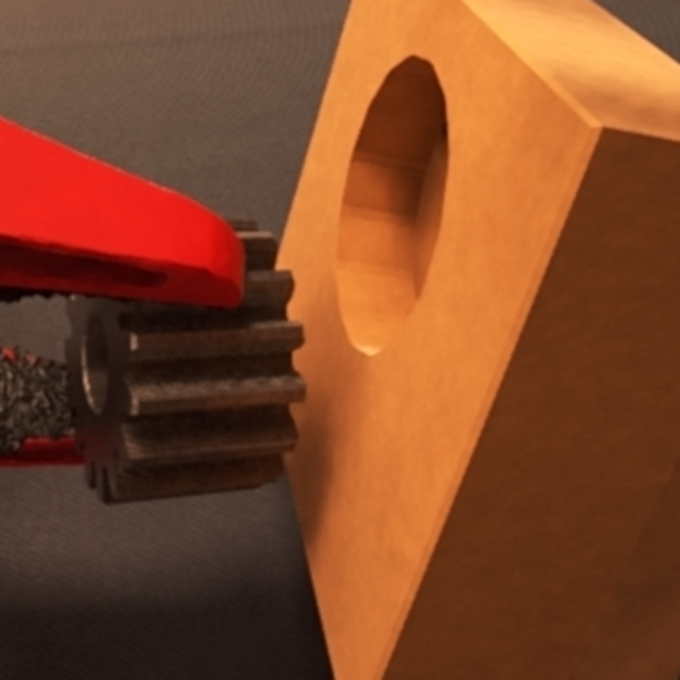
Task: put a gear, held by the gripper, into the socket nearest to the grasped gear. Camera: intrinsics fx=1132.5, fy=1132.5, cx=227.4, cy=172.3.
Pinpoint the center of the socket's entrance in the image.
[386, 203]

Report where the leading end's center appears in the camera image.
[252, 350]

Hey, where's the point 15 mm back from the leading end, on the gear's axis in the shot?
[161, 356]

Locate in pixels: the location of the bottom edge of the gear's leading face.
[253, 484]

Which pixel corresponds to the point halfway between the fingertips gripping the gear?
[189, 376]

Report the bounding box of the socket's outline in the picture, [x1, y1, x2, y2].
[336, 55, 448, 355]

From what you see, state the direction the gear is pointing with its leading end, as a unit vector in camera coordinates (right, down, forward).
[0.93, 0.00, 0.36]

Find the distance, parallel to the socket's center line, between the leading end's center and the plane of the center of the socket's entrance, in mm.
12.0 mm

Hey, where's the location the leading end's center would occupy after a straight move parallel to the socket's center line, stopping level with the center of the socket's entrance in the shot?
[324, 361]

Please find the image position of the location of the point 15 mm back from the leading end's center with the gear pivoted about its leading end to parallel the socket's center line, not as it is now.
[159, 337]

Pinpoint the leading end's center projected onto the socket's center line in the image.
[307, 189]

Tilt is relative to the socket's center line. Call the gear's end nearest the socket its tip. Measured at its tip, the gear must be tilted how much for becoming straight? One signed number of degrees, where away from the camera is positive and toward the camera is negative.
-9°

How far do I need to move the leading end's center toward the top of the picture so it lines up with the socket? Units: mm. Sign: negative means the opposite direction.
25.1

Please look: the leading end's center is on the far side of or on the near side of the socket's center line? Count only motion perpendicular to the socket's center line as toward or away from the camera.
far side

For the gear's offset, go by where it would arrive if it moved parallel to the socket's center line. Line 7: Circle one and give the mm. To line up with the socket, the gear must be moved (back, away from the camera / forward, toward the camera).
Forward, toward the camera, 18.4 mm

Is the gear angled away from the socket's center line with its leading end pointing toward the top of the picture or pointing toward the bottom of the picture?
up

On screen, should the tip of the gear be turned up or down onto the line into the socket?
down
